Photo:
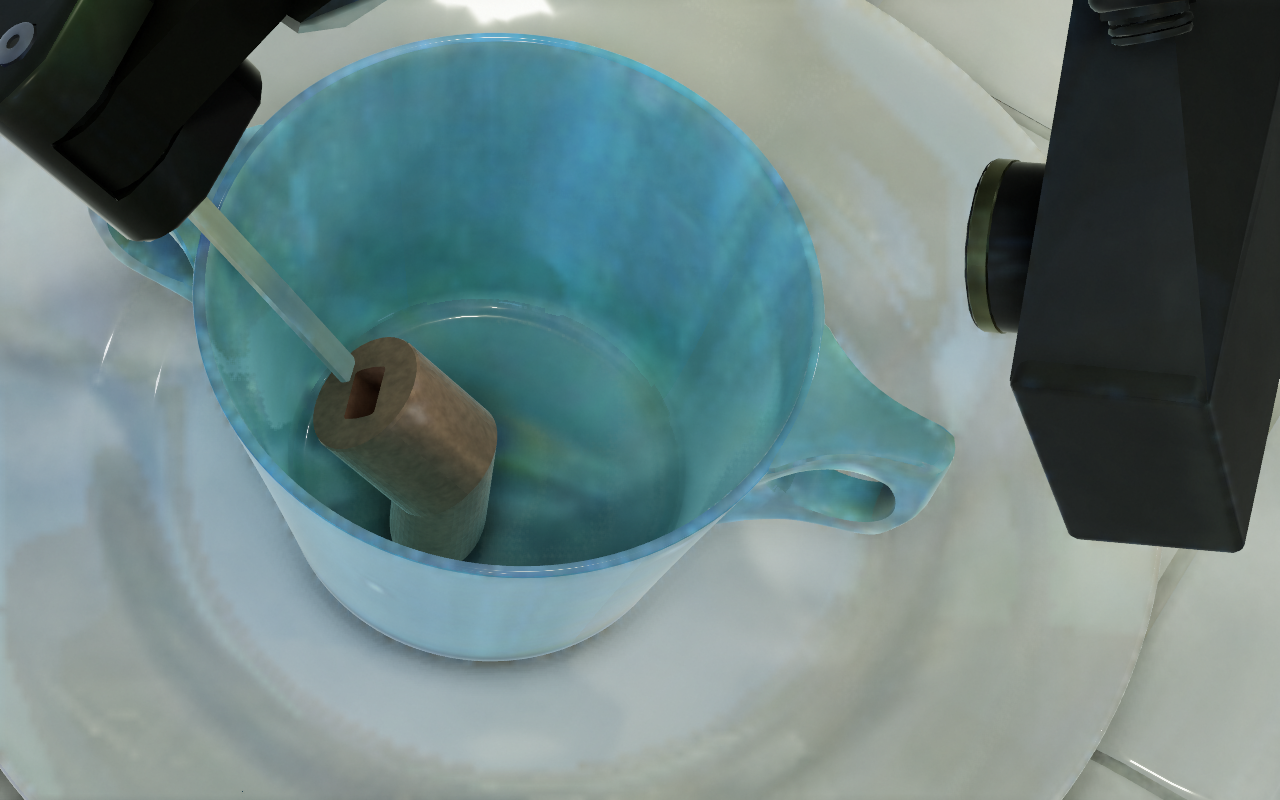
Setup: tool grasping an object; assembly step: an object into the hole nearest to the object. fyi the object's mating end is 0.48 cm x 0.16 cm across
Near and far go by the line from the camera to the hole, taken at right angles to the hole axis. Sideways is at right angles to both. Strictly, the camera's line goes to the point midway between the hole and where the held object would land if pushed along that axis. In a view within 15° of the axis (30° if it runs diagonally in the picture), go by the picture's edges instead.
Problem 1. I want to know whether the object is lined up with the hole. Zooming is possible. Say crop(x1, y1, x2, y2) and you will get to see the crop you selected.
crop(180, 240, 420, 480)
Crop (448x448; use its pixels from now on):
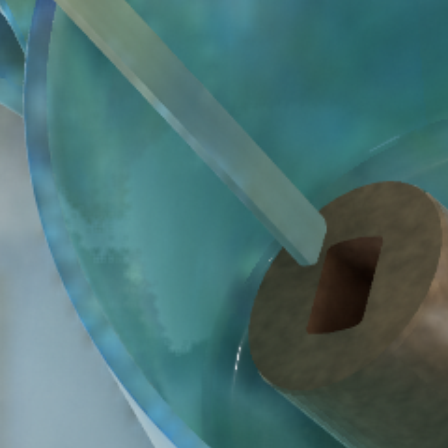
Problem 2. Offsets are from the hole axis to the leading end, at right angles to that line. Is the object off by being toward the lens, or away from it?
Toward the lens, 1.6 mm.
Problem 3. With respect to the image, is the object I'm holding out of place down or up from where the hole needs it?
up
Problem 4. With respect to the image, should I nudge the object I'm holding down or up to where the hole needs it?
down
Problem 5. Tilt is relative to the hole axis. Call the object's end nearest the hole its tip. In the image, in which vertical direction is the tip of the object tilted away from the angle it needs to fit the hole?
Down
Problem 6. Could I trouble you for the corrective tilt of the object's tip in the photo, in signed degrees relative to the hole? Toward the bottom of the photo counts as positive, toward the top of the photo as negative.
-5°
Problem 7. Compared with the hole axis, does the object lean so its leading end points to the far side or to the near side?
far side
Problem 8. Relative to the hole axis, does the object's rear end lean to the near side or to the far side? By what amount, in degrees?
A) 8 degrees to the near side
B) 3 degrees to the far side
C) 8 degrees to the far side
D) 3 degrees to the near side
A
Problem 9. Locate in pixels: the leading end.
(316, 245)
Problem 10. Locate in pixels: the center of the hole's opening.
(344, 284)
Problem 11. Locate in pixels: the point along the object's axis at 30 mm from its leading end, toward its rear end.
(131, 50)
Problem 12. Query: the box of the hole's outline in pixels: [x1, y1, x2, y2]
[304, 231, 385, 338]
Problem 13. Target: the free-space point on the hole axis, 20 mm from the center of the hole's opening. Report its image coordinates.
(196, 160)
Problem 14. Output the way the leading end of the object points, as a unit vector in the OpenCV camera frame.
[0.44, 0.52, 0.73]
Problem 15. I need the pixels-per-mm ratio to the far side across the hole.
7.0
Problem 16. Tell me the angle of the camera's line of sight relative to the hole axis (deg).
53 degrees
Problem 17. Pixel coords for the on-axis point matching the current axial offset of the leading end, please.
(299, 247)
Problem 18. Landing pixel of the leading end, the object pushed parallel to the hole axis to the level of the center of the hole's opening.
(360, 283)
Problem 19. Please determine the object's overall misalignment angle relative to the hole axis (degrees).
9 degrees
